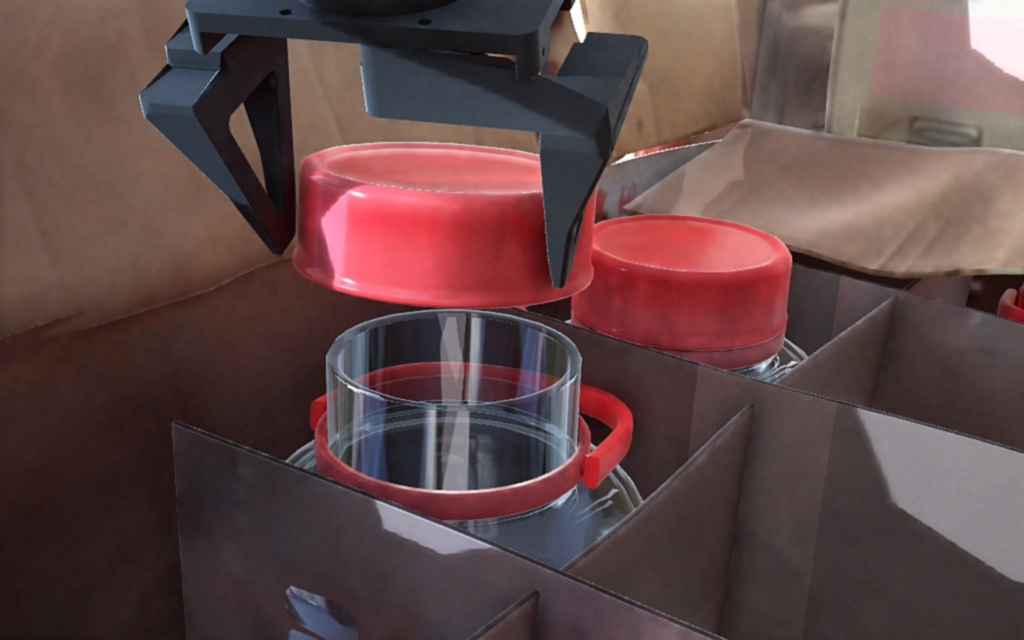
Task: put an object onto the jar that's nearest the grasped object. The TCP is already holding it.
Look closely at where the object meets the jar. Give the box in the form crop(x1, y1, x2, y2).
crop(110, 50, 640, 580)
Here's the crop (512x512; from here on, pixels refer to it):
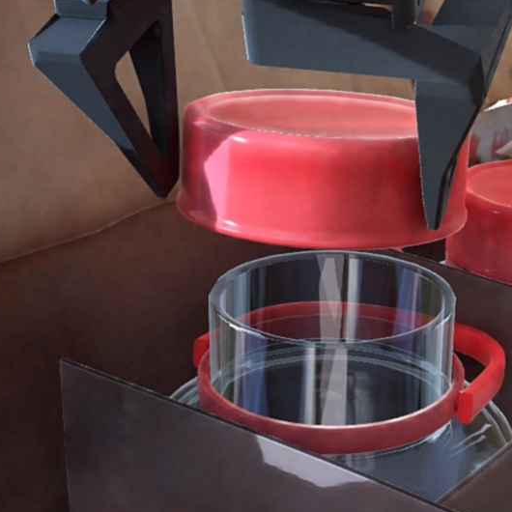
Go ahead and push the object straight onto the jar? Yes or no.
No. Tilt the object's upper end 2° left and 3° to the near side, pivoting on its leading end. Move the object 4.6 mm right and 9.4 mm to the far side. Then slide it straight on.
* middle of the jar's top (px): (333, 292)
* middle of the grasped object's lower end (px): (322, 207)
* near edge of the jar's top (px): (333, 344)
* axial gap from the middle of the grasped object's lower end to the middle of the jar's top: 38.5 mm
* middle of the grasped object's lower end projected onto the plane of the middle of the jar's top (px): (321, 301)
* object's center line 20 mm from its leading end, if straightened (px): (323, 156)
